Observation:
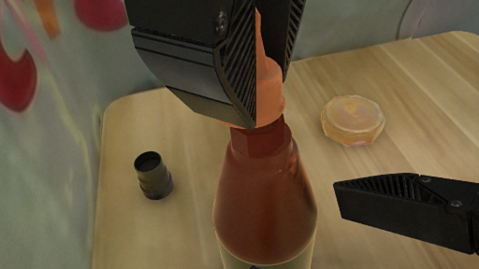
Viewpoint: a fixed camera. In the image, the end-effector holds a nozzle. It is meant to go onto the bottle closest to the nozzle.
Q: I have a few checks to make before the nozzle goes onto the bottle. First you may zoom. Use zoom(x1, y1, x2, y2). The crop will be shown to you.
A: zoom(180, 50, 290, 160)
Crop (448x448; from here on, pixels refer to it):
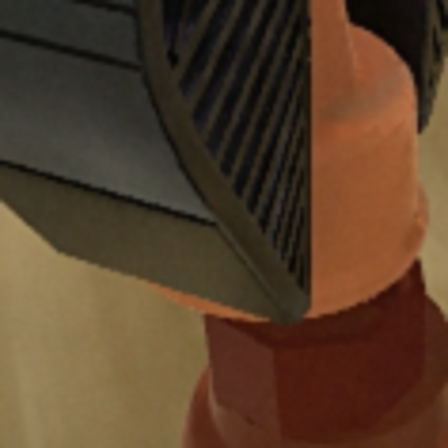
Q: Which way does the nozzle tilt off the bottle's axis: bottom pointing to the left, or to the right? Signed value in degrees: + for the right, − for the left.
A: -3
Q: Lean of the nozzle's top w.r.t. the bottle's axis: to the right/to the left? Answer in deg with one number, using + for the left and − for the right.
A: -3
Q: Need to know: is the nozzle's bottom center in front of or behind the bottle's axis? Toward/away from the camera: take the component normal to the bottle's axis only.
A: Behind
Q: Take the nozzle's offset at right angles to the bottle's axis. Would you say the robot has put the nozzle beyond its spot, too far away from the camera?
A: Yes
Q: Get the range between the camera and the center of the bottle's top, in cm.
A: 14.7 cm
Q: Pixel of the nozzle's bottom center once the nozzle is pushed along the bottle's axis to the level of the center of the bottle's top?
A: [274, 258]
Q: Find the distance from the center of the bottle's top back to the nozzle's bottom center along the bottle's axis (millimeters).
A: 4.9
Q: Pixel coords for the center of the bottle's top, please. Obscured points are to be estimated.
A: [309, 265]
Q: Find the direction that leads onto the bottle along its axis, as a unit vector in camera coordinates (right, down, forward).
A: [0.08, 0.69, 0.72]
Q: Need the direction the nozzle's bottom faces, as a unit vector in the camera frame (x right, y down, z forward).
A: [0.03, 0.75, 0.66]
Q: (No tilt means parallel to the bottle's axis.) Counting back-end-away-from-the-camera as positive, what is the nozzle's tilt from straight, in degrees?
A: 6 degrees
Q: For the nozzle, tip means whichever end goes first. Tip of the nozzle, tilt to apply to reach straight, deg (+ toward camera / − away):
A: -6°
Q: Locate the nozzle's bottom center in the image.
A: [271, 223]
